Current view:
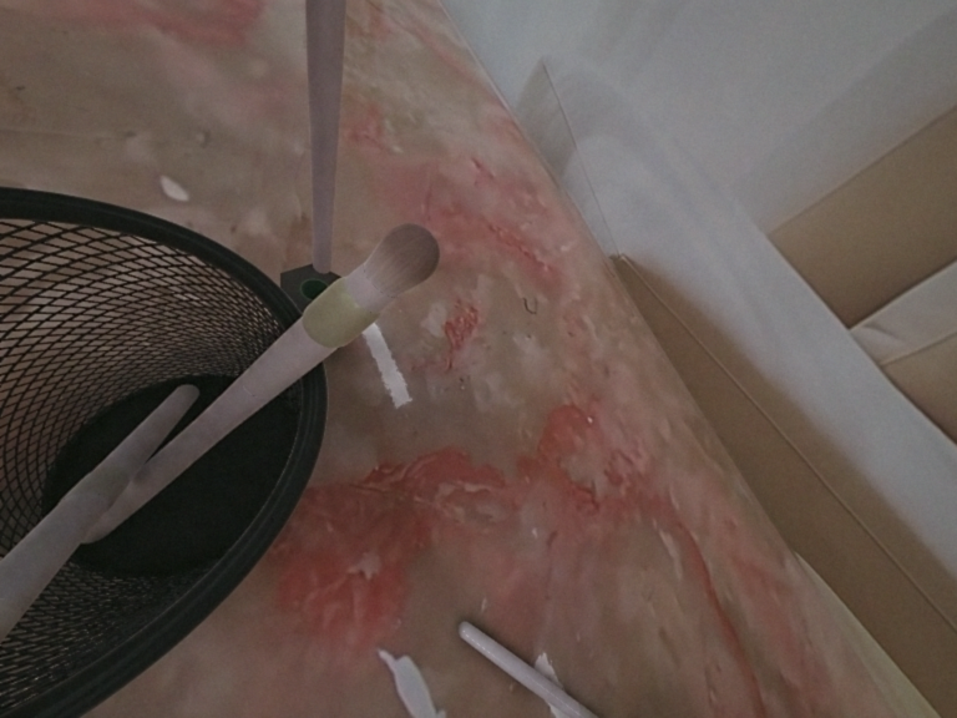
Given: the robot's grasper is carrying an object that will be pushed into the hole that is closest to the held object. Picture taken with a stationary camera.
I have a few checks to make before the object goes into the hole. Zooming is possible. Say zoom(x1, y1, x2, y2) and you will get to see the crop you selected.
zoom(250, 190, 400, 340)
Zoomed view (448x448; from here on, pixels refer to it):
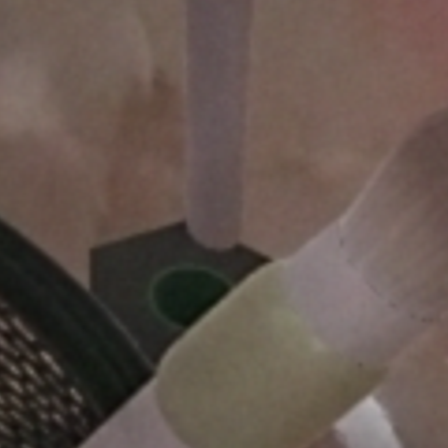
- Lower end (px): (215, 238)
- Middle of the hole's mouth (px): (195, 298)
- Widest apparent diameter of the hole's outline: 84 px
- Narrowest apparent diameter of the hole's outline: 60 px
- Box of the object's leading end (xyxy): [191, 221, 239, 256]
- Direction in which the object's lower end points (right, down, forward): [-0.45, 0.37, 0.81]
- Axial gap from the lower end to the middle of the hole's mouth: 19.1 mm
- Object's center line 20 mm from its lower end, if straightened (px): (218, 123)
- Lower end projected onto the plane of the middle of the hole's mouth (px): (213, 320)
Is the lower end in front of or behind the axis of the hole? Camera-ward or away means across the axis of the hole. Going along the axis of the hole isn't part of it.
In front
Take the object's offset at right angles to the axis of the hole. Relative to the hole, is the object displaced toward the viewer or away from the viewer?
Toward the viewer
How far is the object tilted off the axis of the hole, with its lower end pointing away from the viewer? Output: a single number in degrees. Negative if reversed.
0
